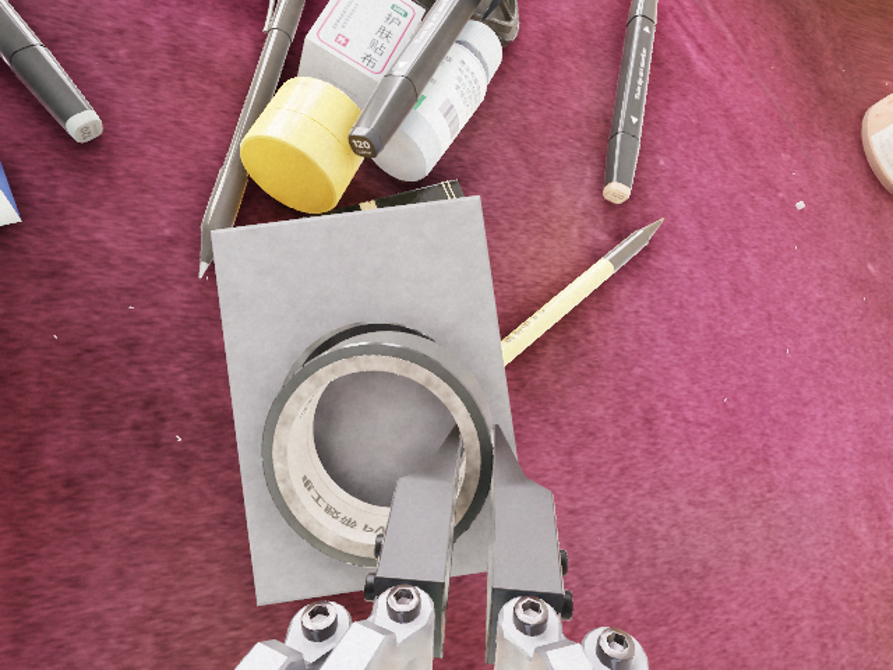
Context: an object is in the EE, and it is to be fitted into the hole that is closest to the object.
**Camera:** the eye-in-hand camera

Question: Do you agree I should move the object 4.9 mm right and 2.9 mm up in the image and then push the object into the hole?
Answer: Not yet. That move goes the wrong way. Tilt the object's rear end 5° right and 10° up in the image, pivoting on its leading end. Shift the object 4.9 mm left and 2.9 mm up in the image. Then slide it straight in.
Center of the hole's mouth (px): [375, 419]
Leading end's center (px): [390, 432]
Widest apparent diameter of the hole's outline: 200 px
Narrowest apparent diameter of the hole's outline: 197 px
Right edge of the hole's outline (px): [474, 419]
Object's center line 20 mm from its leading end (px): [376, 456]
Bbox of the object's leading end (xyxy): [290, 331, 492, 530]
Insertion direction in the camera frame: [-0.02, 0.04, 1.00]
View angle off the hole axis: 8°
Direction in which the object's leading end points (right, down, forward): [0.07, -0.13, 0.99]
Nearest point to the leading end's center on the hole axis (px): [372, 422]
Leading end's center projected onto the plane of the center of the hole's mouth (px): [391, 429]
